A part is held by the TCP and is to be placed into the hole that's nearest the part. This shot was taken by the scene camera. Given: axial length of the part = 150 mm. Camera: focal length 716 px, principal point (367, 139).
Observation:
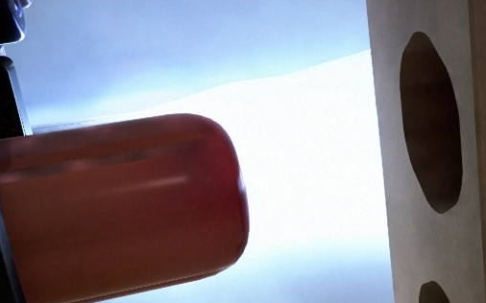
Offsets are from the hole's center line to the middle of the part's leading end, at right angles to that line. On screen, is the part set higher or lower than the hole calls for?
lower
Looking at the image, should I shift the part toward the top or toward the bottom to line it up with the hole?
Shift it toward the top of the image.
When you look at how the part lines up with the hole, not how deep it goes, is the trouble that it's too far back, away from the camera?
Yes
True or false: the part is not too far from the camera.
False
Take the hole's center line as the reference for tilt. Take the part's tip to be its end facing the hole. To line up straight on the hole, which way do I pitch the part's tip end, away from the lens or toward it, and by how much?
Toward the lens, 3.3°
